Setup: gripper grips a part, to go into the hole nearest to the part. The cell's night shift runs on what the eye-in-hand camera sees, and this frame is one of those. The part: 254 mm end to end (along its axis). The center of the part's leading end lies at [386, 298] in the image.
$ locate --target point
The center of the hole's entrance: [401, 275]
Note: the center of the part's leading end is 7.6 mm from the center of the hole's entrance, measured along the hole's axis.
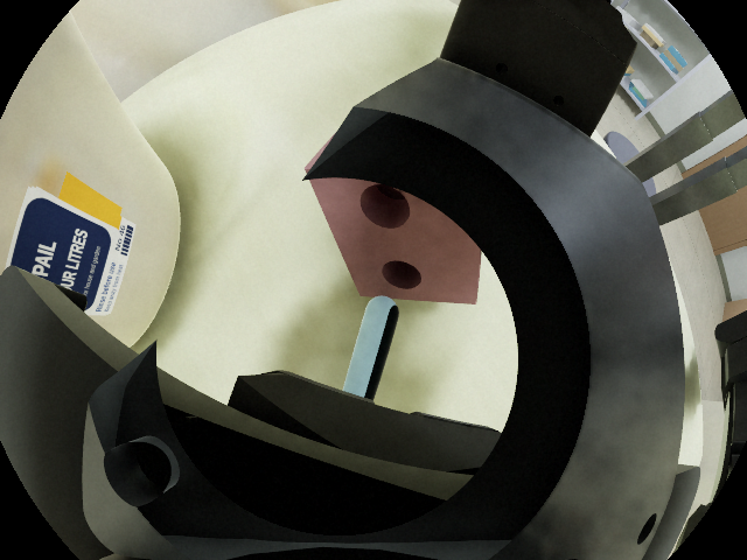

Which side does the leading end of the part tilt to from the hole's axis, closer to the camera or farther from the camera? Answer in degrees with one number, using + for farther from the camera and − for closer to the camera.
-8

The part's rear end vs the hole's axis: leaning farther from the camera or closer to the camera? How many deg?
8 degrees farther

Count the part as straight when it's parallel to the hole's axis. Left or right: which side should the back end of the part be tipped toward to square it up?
Right

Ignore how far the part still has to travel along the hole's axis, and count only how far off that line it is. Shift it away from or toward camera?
Toward

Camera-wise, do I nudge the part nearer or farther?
nearer

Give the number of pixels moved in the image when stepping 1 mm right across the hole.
2.5

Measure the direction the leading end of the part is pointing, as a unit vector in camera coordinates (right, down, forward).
[0.28, -0.84, 0.46]

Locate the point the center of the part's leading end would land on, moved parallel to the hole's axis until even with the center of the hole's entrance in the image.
[390, 283]
